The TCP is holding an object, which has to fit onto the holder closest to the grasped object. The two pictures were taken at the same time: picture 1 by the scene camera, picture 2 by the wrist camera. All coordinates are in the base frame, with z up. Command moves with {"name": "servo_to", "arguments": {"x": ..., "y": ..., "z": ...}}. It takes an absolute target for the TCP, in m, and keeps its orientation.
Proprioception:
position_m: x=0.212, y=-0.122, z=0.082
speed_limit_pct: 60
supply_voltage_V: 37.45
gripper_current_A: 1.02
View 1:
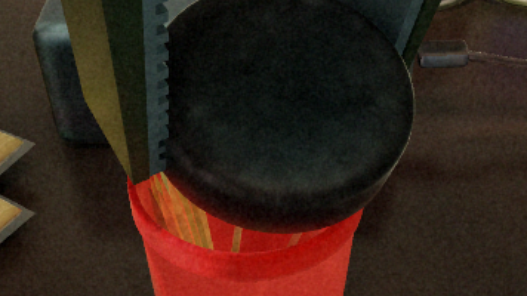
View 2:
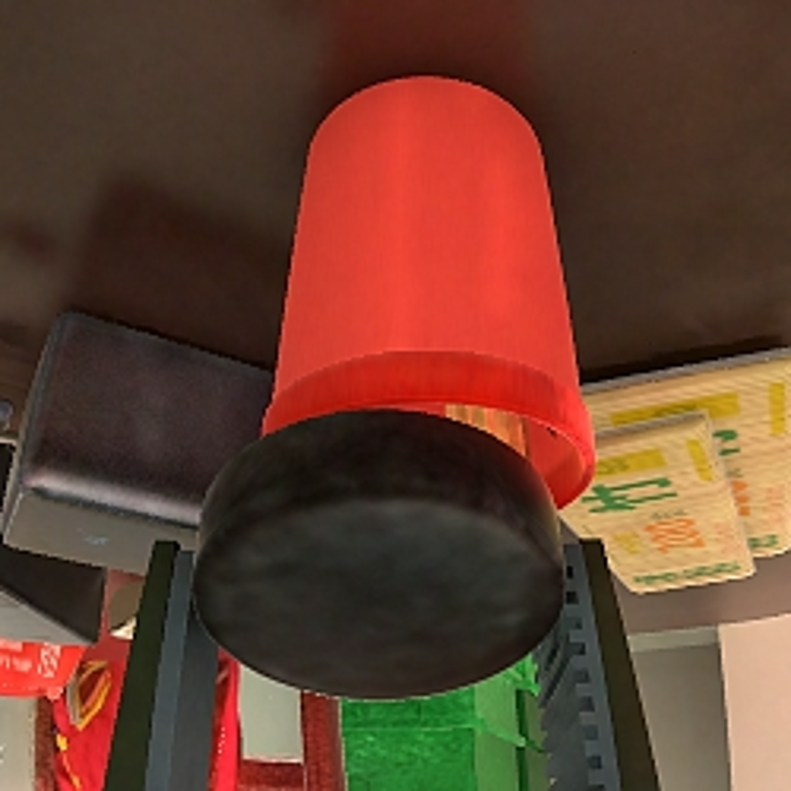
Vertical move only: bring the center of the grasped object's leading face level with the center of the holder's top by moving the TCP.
{"name": "servo_to", "arguments": {"x": 0.212, "y": -0.122, "z": 0.072}}

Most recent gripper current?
1.02 A
